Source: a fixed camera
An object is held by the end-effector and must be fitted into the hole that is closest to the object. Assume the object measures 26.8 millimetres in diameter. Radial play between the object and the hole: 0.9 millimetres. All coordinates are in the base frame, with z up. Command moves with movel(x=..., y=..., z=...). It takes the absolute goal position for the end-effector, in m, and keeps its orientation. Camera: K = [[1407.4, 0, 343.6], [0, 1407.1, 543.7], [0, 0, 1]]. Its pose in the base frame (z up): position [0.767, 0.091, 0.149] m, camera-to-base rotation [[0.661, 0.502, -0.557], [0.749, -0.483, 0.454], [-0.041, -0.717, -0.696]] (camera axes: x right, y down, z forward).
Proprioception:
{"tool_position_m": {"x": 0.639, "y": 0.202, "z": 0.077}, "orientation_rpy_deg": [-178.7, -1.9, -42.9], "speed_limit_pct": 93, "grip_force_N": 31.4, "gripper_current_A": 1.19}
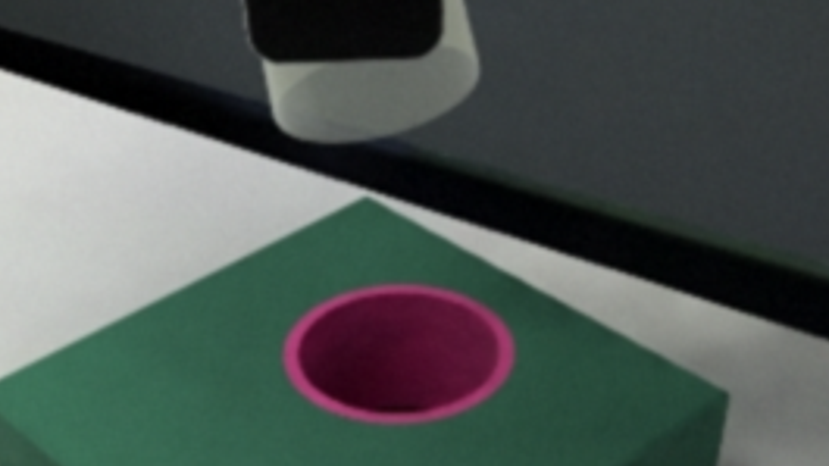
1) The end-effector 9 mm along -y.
movel(x=0.639, y=0.193, z=0.077)

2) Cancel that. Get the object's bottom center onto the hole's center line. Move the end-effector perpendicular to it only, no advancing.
movel(x=0.645, y=0.199, z=0.077)
